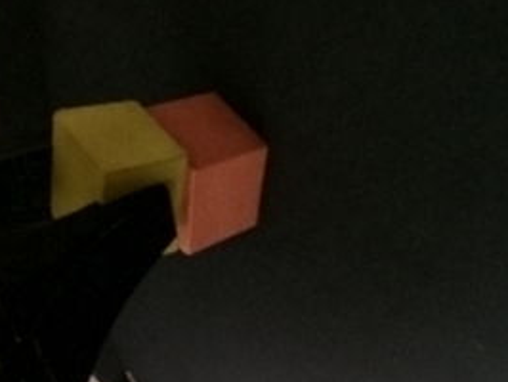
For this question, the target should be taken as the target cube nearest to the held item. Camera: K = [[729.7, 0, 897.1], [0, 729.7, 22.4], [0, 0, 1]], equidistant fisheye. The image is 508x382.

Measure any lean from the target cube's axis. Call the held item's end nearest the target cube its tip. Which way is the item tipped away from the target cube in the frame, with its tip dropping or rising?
dropping
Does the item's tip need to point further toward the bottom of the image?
No
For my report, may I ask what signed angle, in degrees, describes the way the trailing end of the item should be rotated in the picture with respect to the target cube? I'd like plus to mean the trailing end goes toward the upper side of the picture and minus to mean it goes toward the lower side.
-4°
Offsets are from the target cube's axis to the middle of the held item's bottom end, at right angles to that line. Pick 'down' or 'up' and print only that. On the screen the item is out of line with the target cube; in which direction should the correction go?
down
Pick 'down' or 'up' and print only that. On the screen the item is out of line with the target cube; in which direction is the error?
up
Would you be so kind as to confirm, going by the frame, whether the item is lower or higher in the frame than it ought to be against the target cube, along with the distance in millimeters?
Higher, 3.2 mm
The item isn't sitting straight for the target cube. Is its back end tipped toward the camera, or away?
Toward
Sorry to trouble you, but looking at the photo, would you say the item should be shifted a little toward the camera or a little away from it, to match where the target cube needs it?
away
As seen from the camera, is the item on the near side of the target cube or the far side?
near
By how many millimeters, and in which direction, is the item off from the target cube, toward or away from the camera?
2.4 mm toward the camera
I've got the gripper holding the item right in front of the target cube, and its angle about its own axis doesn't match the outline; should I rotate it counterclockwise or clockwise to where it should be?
Rotate it 4° clockwise.
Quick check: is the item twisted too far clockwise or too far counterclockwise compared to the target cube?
counterclockwise
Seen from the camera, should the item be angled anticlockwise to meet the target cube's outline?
No
